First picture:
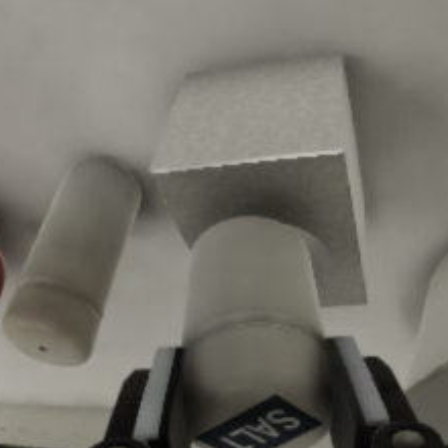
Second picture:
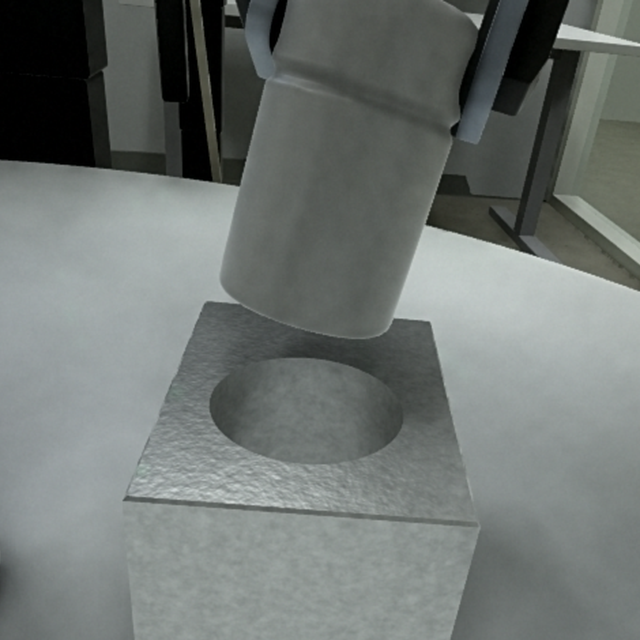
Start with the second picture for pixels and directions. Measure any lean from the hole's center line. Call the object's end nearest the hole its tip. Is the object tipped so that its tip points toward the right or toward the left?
Its tip points toward the left.

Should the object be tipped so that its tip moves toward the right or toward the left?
Its tip should move toward the right.

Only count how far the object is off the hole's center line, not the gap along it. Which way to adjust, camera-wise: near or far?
Near.

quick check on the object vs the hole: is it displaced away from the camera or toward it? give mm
away from the camera, 16.2 mm

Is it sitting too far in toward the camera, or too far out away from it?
Too far out away from it

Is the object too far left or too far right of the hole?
left

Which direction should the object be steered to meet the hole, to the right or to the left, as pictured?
It should be steered to the right.

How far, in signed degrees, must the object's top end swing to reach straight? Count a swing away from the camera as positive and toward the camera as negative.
-11°

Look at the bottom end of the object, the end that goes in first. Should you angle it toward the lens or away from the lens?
away
